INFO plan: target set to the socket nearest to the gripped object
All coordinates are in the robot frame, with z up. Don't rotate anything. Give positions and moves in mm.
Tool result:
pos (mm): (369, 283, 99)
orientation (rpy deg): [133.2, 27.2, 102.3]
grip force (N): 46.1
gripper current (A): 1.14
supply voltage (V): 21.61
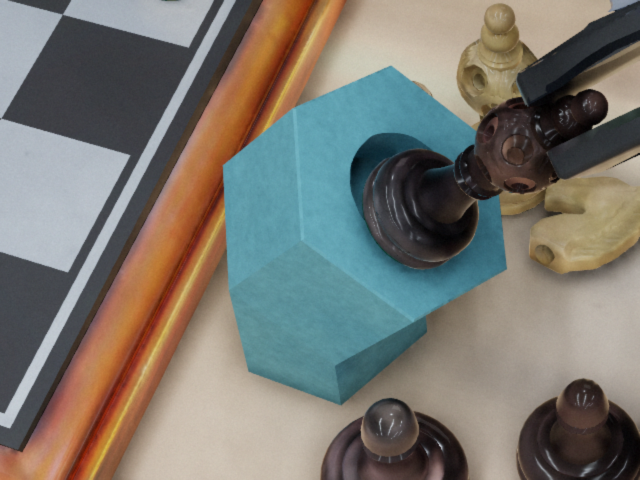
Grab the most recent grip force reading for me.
46.1 N
